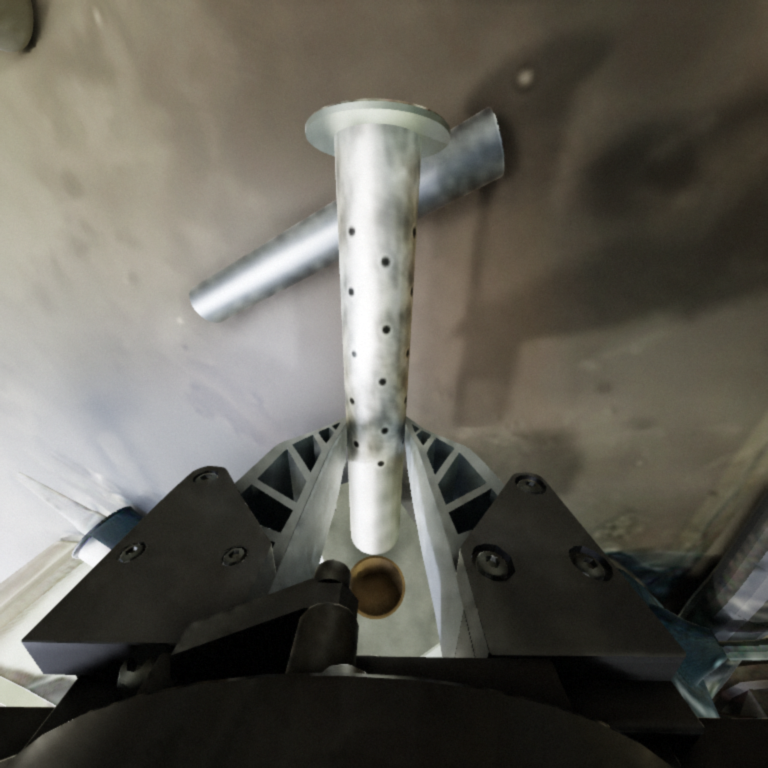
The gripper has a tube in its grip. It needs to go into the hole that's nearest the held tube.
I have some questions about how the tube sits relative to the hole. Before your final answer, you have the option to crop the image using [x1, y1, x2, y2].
[230, 400, 500, 670]
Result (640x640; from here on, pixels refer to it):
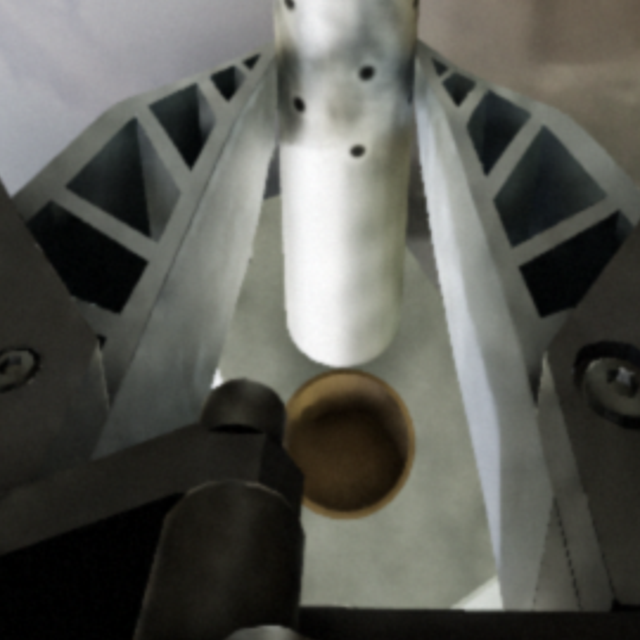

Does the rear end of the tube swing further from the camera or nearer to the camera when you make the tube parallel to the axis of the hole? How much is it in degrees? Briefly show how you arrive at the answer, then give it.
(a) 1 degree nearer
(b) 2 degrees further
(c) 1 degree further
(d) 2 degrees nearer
Leading end at [344, 313]
50 mm back along its center line: [345, 110]
If it were straight, that would be at [351, 116]
The difference has a component of 5.7 px further from the camera
At about 3.77 px/mm, that's 5.7 / 3.77 = 1.5 mm
Its rear end leans asin(1.5 / 50) = 2° that way, so its leading end points nearer to the camera
So: d

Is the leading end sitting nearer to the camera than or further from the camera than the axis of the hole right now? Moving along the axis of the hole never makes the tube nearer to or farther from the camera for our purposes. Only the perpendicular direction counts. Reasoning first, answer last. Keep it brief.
Leading end at [344, 313], hole at [345, 437]
Gap along the axis ≈ 20.8 mm
Pushed straight in, it lands at [341, 377]
Its miss has a component of 59.6 px further from the camera
Scale that way ≈ 4.98 px/mm
Offset = 59.6 / 4.98 = 12.0 mm
So: further
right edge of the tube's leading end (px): [401, 314]
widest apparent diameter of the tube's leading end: 114 px
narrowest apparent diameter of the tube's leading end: 101 px
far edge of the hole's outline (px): [347, 374]
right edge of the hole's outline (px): [409, 439]
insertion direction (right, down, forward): [-0.04, 0.90, 0.44]
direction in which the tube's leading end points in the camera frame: [-0.02, 0.91, 0.41]
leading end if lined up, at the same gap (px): [348, 371]
